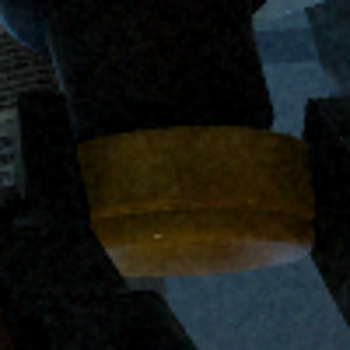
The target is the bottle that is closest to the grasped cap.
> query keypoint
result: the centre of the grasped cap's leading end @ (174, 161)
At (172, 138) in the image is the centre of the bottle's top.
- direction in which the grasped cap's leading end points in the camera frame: [-0.03, -0.96, 0.29]
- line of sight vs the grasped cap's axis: 77°
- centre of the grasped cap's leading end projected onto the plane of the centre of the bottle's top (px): (170, 139)
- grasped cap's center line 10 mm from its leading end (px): (179, 225)
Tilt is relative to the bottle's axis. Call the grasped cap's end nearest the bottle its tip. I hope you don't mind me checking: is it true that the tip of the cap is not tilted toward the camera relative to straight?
No
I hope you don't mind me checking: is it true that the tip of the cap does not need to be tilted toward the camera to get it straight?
Yes
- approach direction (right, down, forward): [-0.12, -0.91, 0.41]
